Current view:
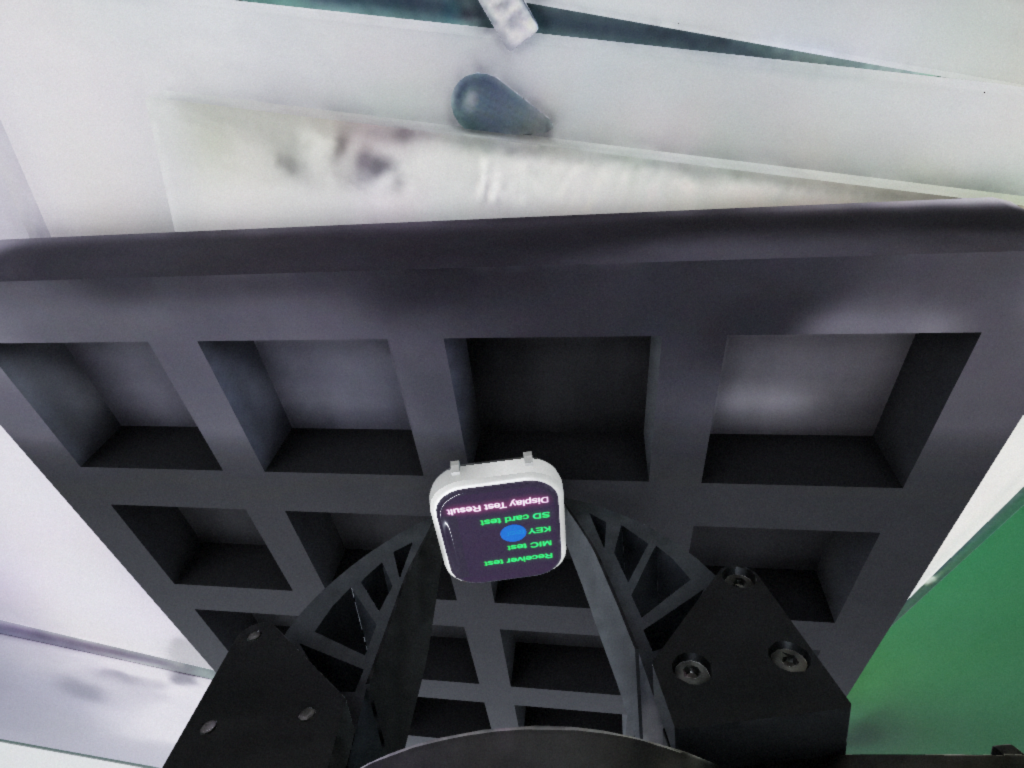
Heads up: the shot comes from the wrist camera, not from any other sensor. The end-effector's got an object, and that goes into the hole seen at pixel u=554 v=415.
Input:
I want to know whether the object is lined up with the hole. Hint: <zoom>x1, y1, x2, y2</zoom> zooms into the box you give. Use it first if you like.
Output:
<zoom>340, 230, 870, 760</zoom>
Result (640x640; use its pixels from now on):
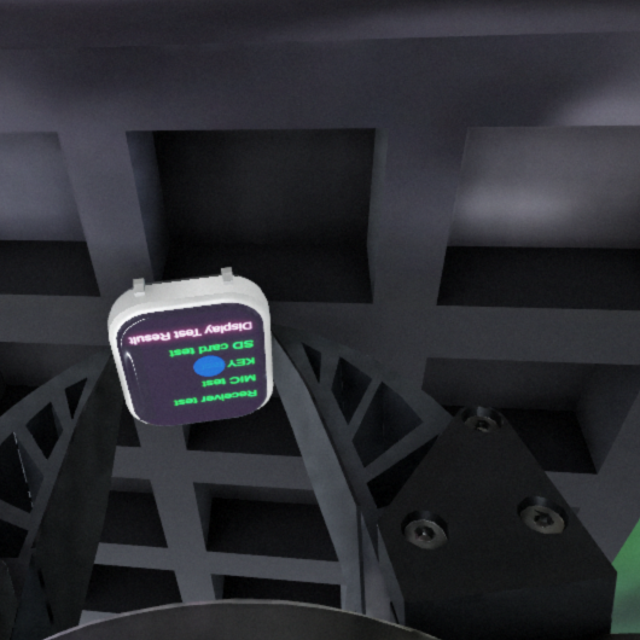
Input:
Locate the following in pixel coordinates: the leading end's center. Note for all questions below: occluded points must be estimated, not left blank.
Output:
[192, 333]
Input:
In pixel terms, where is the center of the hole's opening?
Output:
[258, 223]
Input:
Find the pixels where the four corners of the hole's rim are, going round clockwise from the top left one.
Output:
[123, 130], [390, 126], [373, 304], [156, 298]
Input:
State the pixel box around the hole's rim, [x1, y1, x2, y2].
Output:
[123, 126, 390, 304]
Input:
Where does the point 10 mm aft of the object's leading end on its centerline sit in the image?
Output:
[195, 365]
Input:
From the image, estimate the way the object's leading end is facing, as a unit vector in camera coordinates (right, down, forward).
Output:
[-0.09, -0.59, 0.80]
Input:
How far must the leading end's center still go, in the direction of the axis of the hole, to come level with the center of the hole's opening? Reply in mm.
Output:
12.3 mm
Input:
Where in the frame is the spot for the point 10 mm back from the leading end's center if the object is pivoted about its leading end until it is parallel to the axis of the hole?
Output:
[186, 366]
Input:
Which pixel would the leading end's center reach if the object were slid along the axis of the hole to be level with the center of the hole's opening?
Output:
[198, 296]
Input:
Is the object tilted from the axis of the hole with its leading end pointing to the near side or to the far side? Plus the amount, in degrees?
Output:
far side, 3 deg
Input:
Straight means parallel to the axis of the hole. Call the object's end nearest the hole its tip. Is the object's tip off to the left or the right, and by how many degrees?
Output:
The left, 12°
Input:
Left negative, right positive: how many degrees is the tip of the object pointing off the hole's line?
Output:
-12°
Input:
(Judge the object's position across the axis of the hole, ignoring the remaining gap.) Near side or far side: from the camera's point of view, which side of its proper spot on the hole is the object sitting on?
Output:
Far side
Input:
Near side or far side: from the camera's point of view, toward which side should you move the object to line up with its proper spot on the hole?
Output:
Near side
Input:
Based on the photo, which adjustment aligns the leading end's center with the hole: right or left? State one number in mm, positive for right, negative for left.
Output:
12.5
